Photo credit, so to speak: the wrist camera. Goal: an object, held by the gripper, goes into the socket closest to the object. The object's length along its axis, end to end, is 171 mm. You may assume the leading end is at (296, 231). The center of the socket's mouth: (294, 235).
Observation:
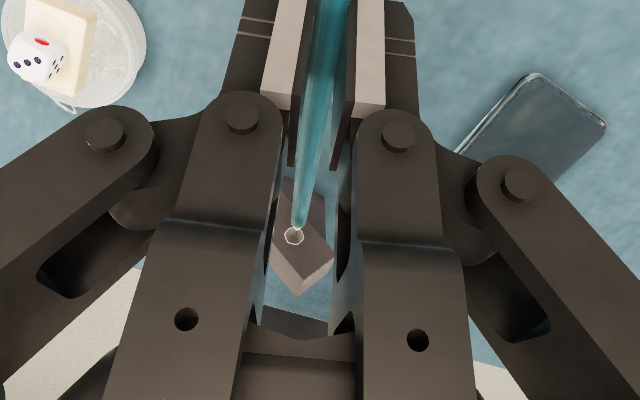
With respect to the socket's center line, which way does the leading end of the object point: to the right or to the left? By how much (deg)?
Right, 2°

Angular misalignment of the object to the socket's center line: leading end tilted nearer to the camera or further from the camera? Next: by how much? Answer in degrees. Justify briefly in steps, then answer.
If it were straight, the object would be seen about 27° from end-on
It's seen about 18° from end-on
Its back end leans 27 - 18 = 9° nearer to the camera, so its leading end points further from the camera
Answer: Further, 9°

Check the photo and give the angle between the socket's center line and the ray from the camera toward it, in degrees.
26°

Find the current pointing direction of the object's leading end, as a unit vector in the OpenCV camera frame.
[-0.10, 0.37, 0.92]

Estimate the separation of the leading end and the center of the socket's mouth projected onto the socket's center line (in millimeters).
5.8 mm

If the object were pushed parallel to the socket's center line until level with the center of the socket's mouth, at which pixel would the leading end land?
(295, 235)
